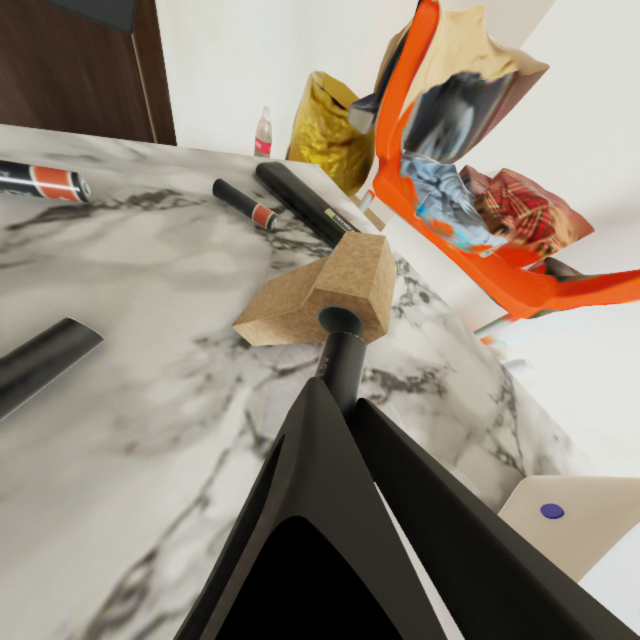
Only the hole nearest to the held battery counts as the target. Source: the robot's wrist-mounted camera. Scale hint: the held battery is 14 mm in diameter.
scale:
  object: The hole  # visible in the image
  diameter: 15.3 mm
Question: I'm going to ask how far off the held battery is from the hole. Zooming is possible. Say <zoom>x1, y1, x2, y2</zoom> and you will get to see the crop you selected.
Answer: <zoom>290, 280, 420, 410</zoom>
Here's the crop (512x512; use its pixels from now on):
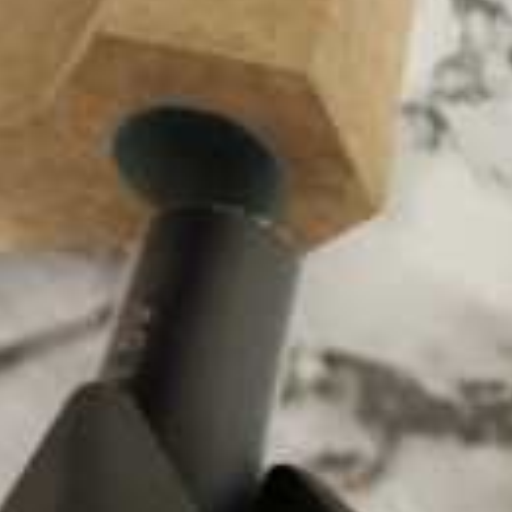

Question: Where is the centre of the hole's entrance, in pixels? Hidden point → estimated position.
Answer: [194, 169]

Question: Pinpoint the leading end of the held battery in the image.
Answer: [224, 244]

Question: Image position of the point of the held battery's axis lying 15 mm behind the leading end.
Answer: [177, 416]

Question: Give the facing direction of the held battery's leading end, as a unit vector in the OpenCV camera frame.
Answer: [0.31, -0.81, 0.50]

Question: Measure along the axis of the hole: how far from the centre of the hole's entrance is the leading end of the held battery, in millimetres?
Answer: 5.6 mm

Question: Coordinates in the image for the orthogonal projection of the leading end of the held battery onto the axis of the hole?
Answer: [176, 218]

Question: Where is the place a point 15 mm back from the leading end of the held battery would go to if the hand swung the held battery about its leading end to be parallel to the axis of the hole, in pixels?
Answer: [174, 406]

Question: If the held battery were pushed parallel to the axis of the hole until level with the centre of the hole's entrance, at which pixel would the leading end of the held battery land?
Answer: [239, 195]

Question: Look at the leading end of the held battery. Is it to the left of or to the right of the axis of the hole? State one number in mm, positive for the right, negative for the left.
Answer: 4.5

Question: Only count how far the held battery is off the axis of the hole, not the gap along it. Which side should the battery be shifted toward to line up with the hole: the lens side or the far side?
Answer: the lens side

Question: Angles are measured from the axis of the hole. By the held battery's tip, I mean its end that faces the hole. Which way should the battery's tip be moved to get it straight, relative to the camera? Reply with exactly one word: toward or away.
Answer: away

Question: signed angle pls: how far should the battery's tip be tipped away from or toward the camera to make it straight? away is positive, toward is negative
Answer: +8°
